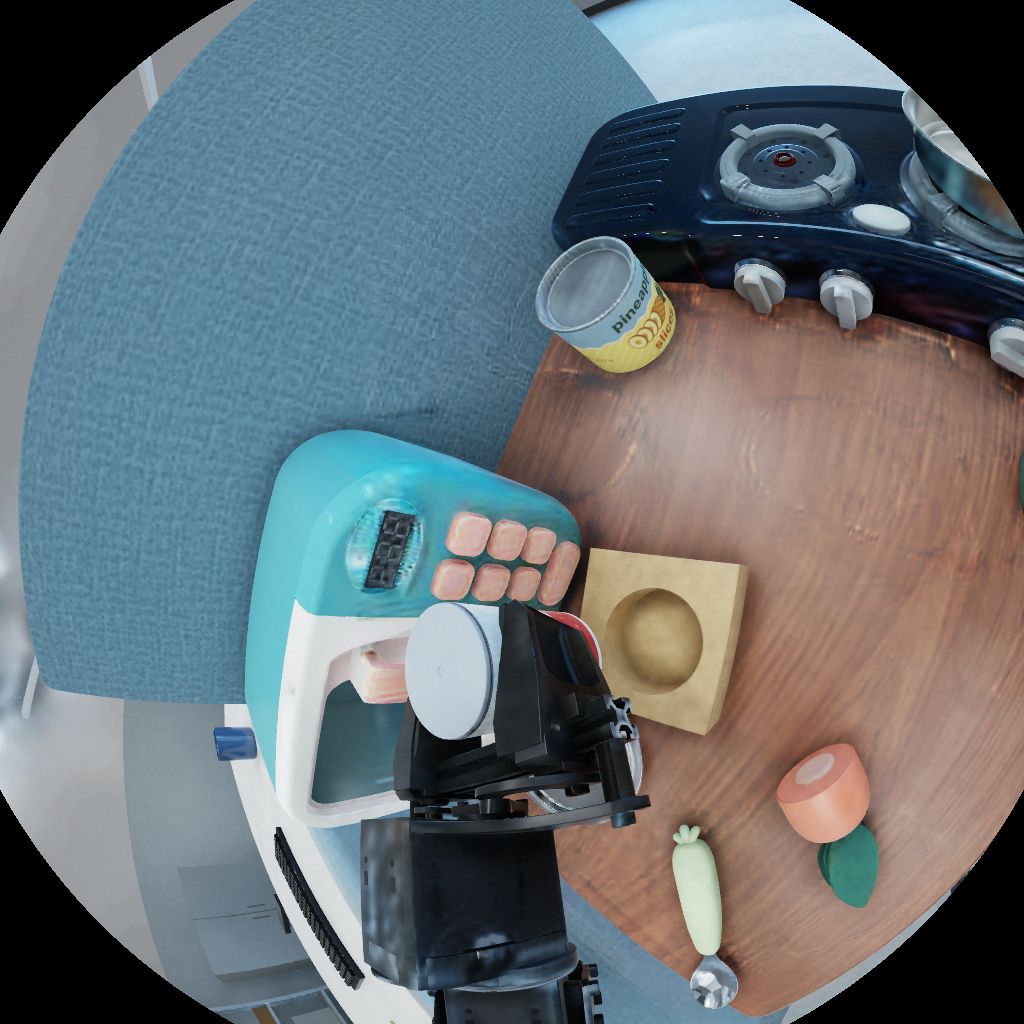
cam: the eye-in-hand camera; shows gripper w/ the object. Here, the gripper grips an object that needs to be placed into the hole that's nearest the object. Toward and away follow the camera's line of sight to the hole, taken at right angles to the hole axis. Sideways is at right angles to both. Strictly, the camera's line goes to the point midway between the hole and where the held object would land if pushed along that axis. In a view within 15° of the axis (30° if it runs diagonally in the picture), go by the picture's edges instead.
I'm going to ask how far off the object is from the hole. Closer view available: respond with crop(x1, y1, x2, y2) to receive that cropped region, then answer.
crop(440, 510, 810, 880)
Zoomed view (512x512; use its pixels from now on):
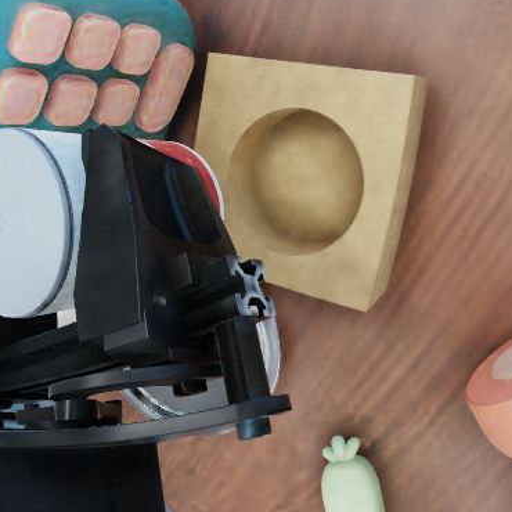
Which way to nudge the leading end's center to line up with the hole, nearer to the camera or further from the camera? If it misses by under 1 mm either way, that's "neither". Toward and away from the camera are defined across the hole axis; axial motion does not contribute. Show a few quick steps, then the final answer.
Leading end at (164, 212), hole at (291, 182)
Gap along the axis ≈ 35.2 mm
Pushed straight in, it lands at (223, 198)
Its miss has a component of 70.2 px further from the camera
Scale that way ≈ 2.6 px/mm
Offset = 70.2 / 2.6 = 27.0 mm
Final answer: nearer
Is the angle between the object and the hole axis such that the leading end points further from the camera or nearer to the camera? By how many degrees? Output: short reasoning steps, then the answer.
If it were straight, the object would be seen about 37° from end-on
It's seen about 39° from end-on
Its tail end leans 39 - 37 = 2° further from the camera, so its leading end points nearer to the camera
Final answer: nearer, 2 deg
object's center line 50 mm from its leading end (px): (33, 222)
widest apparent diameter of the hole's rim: 148 px
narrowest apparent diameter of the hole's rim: 136 px
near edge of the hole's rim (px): (361, 161)
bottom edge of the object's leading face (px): (176, 283)
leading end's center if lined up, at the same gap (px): (241, 196)
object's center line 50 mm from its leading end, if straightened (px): (38, 236)
